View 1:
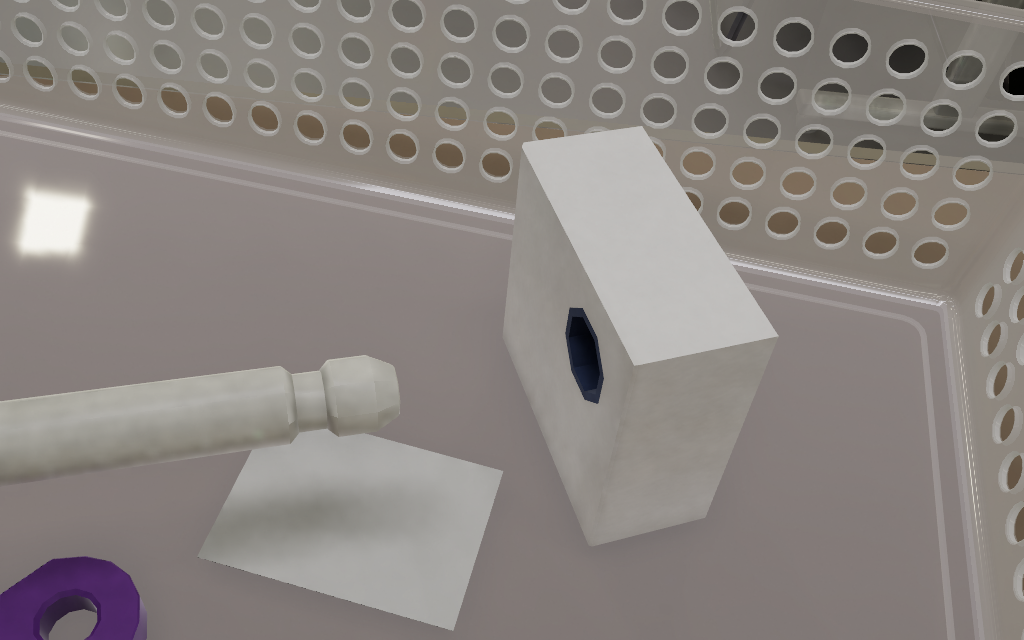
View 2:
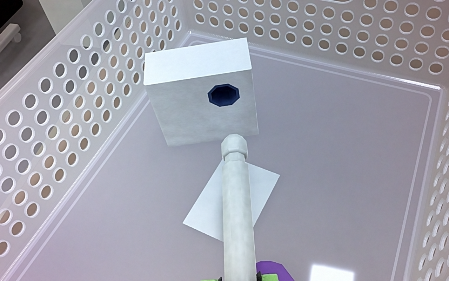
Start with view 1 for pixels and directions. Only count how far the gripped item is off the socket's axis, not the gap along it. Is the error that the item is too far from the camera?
No
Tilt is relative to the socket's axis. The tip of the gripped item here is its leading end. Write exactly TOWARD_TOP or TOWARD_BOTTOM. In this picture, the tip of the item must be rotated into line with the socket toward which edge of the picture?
TOWARD_TOP
